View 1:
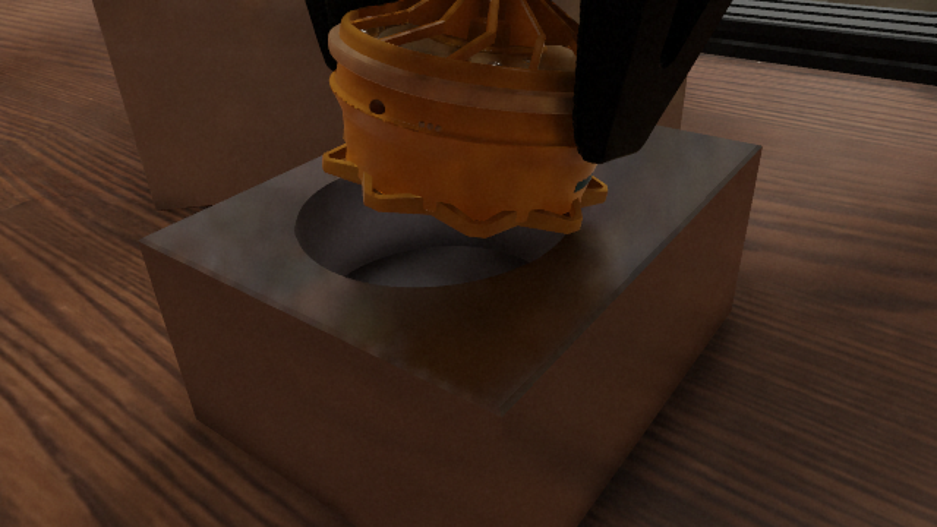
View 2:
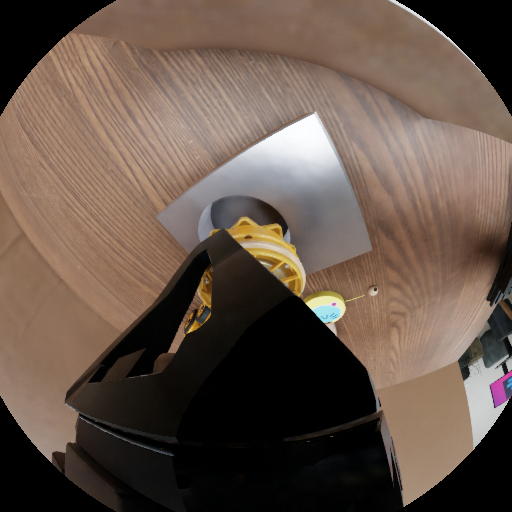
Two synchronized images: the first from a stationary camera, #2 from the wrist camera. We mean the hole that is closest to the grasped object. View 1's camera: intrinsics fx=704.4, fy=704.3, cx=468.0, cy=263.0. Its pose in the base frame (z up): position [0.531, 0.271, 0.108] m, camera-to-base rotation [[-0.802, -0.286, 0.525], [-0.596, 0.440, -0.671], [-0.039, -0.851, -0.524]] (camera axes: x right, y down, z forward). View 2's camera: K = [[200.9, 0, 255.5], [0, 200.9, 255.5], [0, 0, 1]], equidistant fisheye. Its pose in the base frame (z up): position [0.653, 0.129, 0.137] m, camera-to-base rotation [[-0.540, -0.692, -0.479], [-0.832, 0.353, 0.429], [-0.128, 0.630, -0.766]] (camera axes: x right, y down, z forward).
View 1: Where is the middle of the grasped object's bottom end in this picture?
(465, 175)

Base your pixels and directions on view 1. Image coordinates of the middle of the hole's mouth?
(433, 210)

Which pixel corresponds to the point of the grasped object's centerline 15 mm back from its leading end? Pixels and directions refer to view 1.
(477, 94)

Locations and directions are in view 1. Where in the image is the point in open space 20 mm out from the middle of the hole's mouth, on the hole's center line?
(426, 110)

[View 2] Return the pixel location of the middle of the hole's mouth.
(242, 239)

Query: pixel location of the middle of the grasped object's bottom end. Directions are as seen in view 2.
(248, 257)

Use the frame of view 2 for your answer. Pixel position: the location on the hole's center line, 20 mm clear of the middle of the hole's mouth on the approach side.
(234, 262)

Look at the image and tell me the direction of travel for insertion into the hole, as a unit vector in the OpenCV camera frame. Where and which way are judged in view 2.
[0.13, -0.63, 0.77]

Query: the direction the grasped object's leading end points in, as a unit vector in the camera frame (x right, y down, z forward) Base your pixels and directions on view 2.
[-0.06, -0.65, 0.75]

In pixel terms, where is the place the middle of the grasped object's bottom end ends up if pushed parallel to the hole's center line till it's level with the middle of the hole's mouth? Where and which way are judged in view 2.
(250, 247)

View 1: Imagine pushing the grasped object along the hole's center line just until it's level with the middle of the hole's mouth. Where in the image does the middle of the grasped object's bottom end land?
(467, 218)

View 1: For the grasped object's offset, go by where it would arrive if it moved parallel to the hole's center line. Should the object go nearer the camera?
No

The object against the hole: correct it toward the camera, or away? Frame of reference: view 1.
away

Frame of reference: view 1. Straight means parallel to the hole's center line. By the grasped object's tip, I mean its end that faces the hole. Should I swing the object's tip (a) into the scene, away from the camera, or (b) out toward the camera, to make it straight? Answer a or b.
a

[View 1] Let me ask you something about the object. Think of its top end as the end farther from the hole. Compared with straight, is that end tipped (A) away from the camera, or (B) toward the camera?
A

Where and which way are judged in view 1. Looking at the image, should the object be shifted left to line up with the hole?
Yes

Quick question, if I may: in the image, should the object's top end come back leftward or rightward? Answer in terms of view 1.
It should come back 11° leftward.

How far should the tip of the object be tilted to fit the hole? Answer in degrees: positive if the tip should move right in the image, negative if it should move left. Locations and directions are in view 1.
+11°
